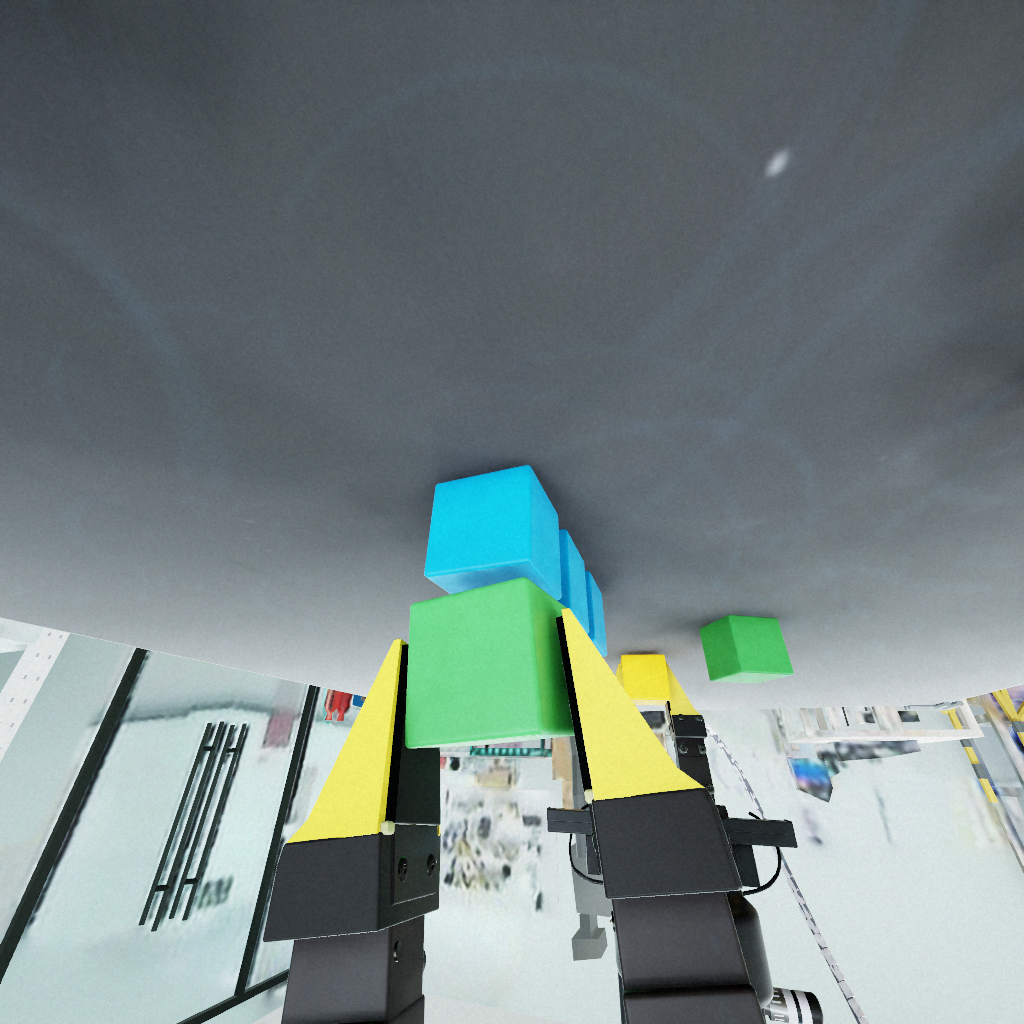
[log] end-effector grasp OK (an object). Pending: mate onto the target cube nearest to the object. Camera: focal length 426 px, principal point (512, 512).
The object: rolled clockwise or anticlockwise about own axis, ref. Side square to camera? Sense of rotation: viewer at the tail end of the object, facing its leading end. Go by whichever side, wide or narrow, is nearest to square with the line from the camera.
anticlockwise
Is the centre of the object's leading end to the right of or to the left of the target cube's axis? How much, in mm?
0.3 mm left
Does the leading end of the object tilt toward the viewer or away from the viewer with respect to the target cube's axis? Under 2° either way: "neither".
neither
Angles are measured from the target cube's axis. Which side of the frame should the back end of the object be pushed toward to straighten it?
Left
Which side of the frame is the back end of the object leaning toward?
Right
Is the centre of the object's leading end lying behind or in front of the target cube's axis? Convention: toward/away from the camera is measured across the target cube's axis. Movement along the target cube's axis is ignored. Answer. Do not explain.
in front
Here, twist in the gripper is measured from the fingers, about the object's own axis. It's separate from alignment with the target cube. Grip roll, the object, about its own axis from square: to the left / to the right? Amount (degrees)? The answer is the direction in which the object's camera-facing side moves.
12° left
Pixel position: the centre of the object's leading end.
(494, 605)
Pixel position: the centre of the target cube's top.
(496, 589)
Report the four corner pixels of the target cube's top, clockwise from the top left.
(421, 576), (530, 561), (563, 600), (470, 610)
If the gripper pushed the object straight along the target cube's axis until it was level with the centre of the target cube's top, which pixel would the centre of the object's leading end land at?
(496, 575)
